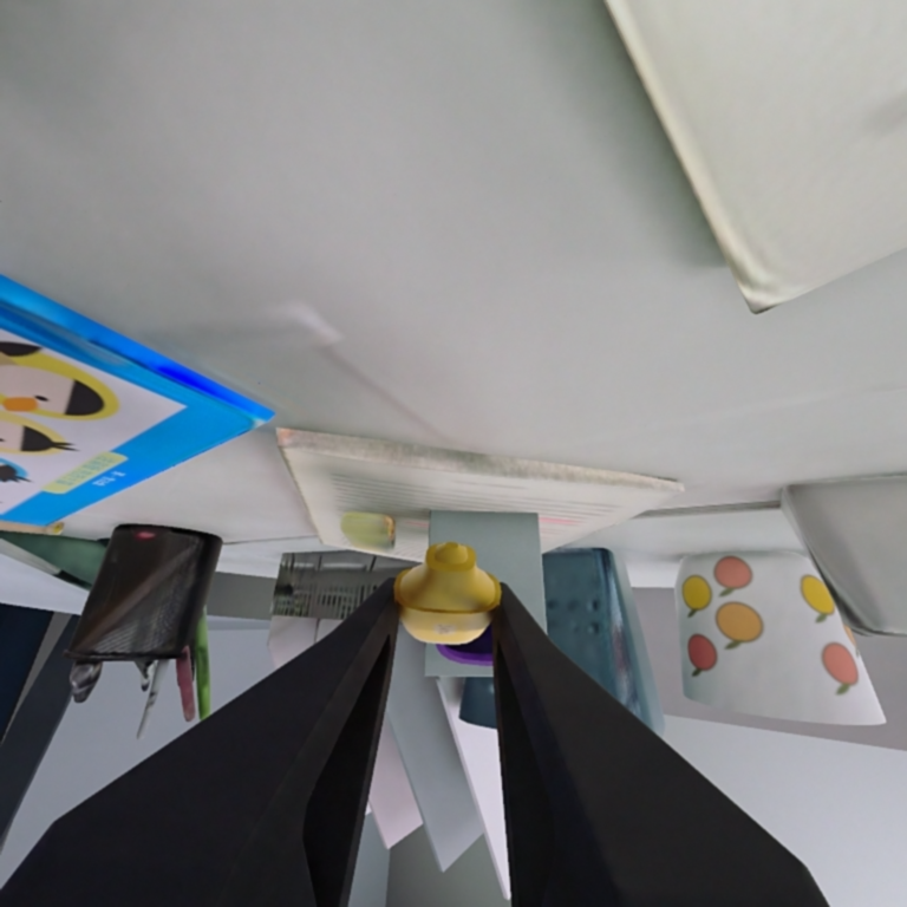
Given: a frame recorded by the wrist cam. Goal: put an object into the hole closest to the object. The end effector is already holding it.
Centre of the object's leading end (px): (443, 627)

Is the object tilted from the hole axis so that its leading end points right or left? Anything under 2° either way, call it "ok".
ok

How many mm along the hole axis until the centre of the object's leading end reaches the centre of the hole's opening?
Hard to tell when looking along the axis: about 0 to 15 mm. A look from the side would settle it.
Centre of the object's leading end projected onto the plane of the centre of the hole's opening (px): (443, 626)
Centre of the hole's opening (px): (483, 636)

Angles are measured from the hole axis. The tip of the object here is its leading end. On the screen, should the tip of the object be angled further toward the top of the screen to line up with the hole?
Yes

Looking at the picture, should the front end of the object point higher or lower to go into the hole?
higher
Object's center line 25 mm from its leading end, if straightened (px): (446, 630)

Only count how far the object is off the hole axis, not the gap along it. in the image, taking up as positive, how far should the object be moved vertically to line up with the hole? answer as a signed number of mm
-4 mm

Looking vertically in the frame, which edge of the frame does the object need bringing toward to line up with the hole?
The bottom edge
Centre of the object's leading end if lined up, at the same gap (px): (486, 638)

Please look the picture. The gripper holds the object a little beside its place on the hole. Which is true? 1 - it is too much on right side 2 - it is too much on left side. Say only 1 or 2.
2

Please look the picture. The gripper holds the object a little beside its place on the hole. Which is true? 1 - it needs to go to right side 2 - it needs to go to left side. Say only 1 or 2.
1
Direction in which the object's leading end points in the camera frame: [-0.03, 0.52, 0.86]
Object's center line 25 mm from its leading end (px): (444, 617)
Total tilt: 9°
